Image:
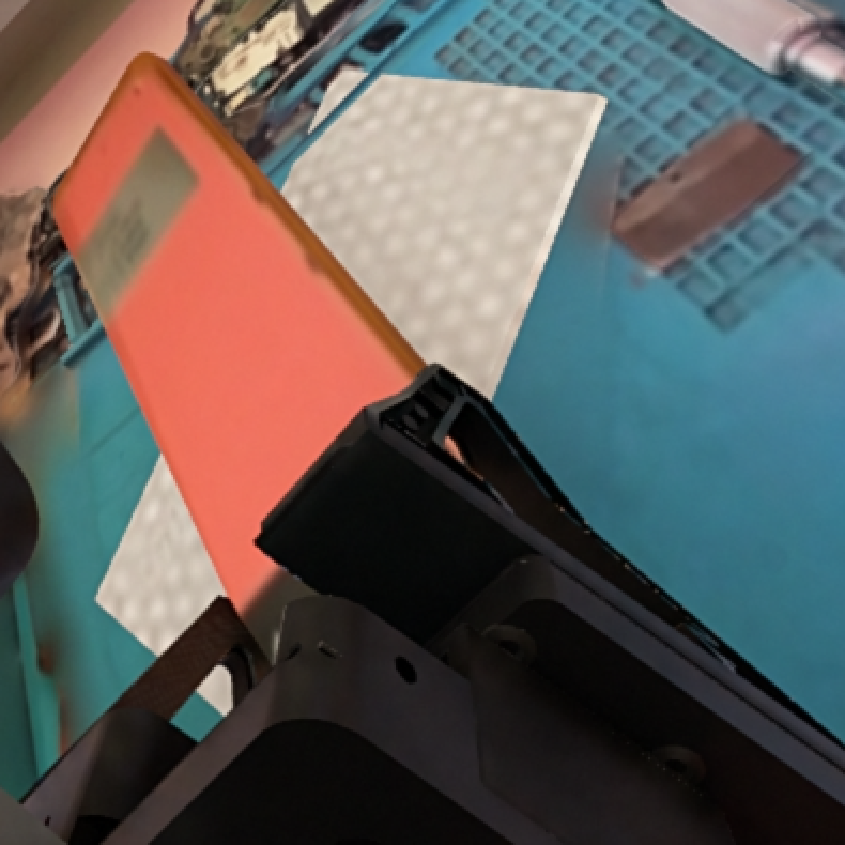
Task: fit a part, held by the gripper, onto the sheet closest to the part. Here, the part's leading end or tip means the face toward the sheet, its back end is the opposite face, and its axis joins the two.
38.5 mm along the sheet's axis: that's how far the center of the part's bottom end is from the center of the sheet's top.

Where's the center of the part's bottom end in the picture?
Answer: (220, 327)
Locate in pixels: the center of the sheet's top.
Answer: (331, 355)
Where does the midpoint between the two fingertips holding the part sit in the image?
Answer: (335, 515)
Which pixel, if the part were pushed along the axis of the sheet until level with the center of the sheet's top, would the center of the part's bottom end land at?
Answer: (308, 376)
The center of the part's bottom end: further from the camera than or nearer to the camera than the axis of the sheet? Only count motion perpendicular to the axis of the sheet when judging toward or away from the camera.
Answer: Further
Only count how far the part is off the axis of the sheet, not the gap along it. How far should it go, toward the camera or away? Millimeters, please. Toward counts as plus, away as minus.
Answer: +4 mm
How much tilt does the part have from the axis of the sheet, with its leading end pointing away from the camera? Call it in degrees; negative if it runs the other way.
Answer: 5
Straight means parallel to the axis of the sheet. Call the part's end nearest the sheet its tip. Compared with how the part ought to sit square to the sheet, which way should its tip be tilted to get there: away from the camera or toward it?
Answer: Toward it
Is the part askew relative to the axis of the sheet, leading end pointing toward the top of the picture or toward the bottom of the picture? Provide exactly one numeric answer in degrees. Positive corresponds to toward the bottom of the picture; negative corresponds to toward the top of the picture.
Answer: -16
